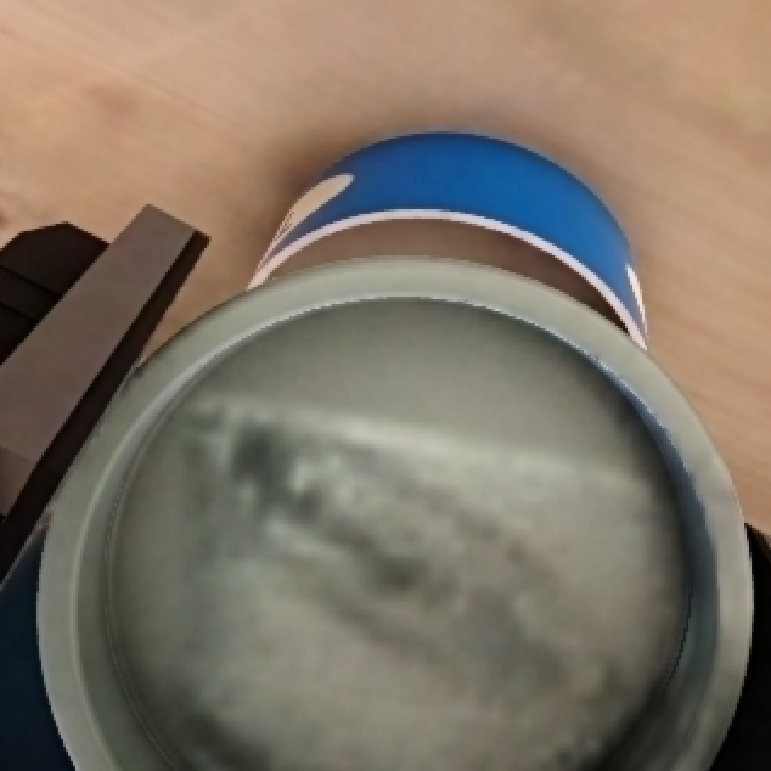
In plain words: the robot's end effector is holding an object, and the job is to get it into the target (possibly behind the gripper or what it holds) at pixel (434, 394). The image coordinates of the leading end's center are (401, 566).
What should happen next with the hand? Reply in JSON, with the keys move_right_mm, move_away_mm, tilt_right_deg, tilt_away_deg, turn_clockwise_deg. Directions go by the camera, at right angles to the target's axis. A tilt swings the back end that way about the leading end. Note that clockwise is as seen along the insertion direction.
{"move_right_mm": 0.2, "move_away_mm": 9.6, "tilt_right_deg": -6, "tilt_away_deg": 25, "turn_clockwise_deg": 0}
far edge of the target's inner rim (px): (409, 532)
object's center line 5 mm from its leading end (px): (401, 595)
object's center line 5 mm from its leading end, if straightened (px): (392, 613)
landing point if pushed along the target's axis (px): (442, 342)
